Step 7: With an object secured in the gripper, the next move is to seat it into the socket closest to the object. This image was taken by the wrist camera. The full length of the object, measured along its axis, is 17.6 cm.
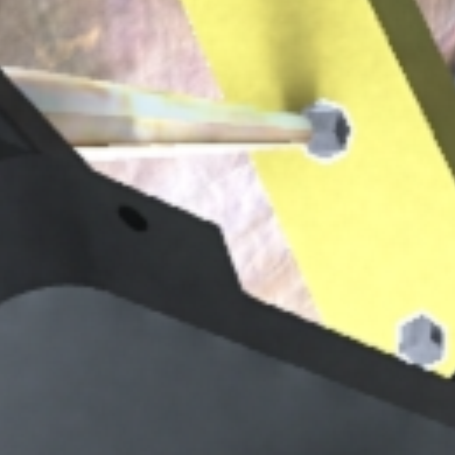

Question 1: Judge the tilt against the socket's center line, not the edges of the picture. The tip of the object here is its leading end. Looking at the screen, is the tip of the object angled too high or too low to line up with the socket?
Too low
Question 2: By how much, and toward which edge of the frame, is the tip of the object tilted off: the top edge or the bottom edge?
4° toward the bottom edge
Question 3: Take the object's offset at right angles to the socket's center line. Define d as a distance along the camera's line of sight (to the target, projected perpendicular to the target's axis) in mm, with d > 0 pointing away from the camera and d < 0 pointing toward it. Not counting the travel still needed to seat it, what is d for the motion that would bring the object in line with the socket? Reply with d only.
-4.6
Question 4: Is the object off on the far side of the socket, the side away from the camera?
Yes
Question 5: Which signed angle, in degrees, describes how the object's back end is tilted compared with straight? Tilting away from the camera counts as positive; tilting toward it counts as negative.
+6°
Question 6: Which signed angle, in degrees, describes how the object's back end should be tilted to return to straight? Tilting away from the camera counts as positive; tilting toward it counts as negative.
-6°
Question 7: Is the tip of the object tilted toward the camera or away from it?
toward
